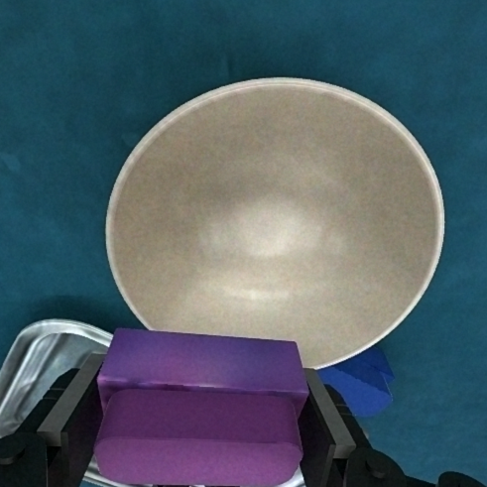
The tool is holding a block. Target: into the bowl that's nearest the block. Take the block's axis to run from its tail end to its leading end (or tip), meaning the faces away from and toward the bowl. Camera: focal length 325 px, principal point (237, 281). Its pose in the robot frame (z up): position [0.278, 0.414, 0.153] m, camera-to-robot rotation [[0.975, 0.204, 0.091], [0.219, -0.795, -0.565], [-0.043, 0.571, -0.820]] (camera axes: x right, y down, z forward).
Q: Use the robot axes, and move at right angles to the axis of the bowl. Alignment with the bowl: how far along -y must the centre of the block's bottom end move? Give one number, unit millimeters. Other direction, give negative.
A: -32
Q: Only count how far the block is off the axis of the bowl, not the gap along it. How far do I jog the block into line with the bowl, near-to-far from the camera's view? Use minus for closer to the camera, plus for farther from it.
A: -29 mm
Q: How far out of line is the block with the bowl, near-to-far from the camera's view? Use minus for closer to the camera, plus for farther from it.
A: +29 mm
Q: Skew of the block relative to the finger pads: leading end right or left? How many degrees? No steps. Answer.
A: 0°
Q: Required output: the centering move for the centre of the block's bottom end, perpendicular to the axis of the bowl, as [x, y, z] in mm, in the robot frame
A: [16.0, 32.1, 0.0]
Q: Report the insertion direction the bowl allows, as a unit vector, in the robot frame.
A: [0.00, 0.00, -1.00]
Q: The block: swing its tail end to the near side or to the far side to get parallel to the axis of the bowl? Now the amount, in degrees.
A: 1° to the near side
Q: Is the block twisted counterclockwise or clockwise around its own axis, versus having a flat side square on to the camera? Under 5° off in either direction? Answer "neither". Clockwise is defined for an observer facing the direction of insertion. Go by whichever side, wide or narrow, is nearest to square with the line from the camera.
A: neither
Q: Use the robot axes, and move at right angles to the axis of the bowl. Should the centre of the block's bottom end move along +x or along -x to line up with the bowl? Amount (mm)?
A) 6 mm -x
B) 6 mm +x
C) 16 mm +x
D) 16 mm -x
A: C
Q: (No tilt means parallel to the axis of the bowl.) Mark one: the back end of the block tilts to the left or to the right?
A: right
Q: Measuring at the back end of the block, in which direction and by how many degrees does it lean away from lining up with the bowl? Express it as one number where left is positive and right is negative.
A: -4°
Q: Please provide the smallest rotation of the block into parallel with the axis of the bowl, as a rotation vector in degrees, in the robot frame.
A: [-1, -4, 0]
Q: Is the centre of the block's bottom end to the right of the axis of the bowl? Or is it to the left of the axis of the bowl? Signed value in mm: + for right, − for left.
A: -21
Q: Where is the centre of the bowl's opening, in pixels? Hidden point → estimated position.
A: (269, 269)
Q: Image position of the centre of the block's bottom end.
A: (205, 362)
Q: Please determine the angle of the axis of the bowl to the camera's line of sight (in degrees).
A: 33
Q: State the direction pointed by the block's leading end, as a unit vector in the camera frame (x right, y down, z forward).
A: [-0.02, -0.59, 0.81]
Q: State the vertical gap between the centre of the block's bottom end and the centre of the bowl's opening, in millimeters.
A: 21
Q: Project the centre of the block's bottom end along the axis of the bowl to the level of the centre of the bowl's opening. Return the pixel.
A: (211, 324)
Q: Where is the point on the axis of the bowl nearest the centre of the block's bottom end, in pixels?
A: (271, 305)
